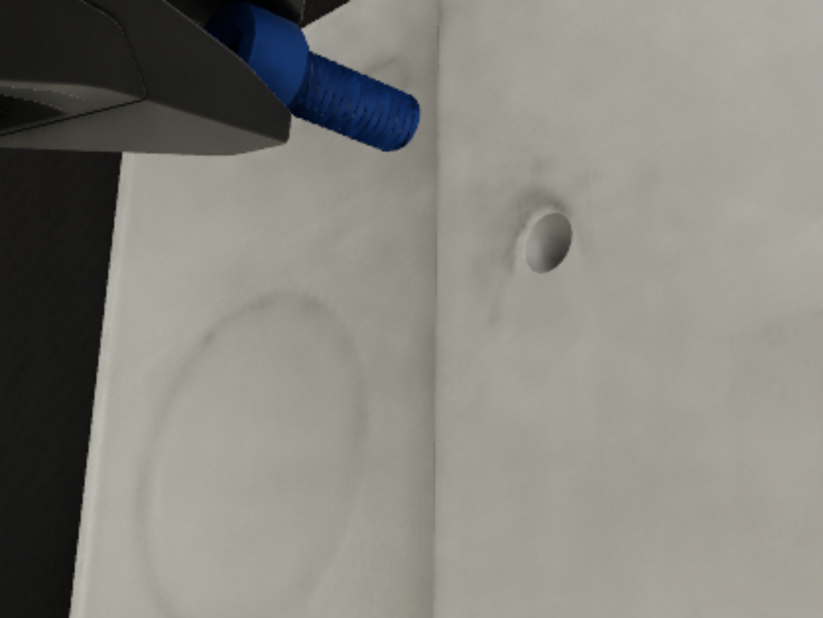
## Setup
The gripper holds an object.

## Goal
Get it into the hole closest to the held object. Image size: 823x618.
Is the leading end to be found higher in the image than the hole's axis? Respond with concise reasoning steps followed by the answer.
Leading end at (398, 123), hole at (547, 242)
Gap along the axis ≈ 33.2 mm
Pushed straight in, it lands at (563, 208)
Its miss has a component of 38.3 px up in the image
Scale that way ≈ 6.89 px/mm
Offset = 38.3 / 6.89 = 5.6 mm
Final answer: Yes
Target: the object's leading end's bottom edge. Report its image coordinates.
(385, 152)
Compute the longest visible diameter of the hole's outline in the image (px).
62 px
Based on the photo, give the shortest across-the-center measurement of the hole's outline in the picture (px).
43 px
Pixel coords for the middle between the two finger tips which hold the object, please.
(275, 84)
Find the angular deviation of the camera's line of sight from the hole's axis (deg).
46°
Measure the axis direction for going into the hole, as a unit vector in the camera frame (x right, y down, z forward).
[0.65, 0.32, 0.69]
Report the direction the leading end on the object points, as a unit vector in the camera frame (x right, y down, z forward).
[0.66, 0.26, 0.70]
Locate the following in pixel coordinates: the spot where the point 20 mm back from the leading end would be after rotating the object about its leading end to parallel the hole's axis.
(278, 62)
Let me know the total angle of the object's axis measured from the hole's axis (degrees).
4°
